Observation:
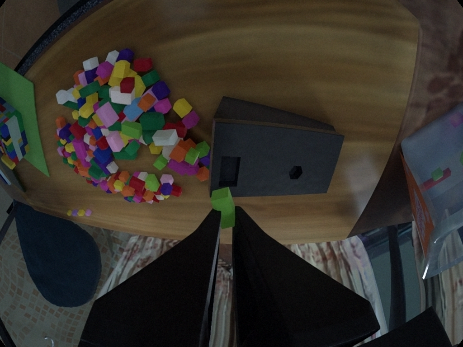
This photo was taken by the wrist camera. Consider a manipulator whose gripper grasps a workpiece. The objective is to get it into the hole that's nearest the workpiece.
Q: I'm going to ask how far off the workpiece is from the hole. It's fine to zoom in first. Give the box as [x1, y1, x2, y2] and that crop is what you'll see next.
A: [150, 120, 260, 230]
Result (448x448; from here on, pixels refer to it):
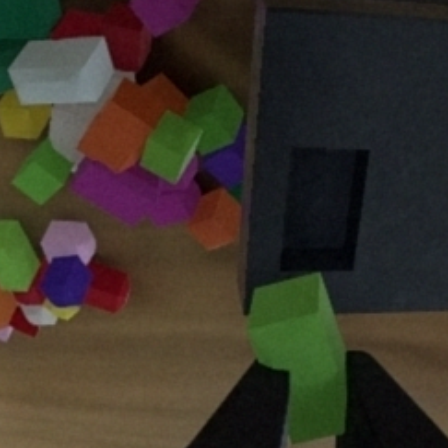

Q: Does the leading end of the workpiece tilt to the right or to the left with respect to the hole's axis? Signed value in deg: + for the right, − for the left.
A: +10

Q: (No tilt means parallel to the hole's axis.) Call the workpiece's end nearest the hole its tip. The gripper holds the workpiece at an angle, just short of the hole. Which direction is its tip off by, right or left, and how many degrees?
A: Right, 10 degrees

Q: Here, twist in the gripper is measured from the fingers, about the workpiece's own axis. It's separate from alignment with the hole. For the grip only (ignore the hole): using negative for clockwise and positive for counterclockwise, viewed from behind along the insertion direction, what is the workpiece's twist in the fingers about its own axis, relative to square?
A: 21°

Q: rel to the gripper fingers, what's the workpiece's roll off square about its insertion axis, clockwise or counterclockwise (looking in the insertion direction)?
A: counterclockwise

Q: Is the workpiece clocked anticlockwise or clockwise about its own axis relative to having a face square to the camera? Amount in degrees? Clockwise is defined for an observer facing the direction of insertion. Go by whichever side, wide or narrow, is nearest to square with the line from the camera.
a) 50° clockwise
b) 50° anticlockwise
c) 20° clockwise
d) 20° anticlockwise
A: d

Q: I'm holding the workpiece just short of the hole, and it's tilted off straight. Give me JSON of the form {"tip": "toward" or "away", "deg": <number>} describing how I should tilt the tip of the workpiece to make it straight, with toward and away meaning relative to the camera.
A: {"tip": "toward", "deg": 9}

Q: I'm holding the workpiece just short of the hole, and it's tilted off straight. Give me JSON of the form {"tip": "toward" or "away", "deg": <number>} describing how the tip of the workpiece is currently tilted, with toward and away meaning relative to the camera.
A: {"tip": "away", "deg": 9}

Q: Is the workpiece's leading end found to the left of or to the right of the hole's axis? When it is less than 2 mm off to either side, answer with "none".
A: Left

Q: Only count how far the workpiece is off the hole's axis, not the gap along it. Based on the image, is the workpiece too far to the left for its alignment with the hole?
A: Yes

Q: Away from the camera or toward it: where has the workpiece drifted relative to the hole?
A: Away from it

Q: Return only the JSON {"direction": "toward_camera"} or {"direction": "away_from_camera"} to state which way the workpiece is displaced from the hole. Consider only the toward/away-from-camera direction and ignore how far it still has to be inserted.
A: {"direction": "away_from_camera"}

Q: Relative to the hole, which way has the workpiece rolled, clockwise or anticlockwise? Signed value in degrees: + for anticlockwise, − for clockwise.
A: +22

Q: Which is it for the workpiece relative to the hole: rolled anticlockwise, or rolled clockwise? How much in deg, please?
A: Anticlockwise, 22°
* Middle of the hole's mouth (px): (323, 212)
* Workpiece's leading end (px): (307, 337)
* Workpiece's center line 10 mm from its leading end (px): (304, 384)
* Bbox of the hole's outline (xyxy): [279, 147, 370, 271]
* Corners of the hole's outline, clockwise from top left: (290, 147), (370, 149), (353, 271), (279, 271)
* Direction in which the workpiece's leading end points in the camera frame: [0.01, -0.38, 0.93]
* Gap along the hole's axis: 19.9 mm
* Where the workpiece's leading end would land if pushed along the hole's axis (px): (282, 256)
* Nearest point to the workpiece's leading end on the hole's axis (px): (355, 288)
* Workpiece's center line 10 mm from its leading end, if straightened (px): (323, 390)
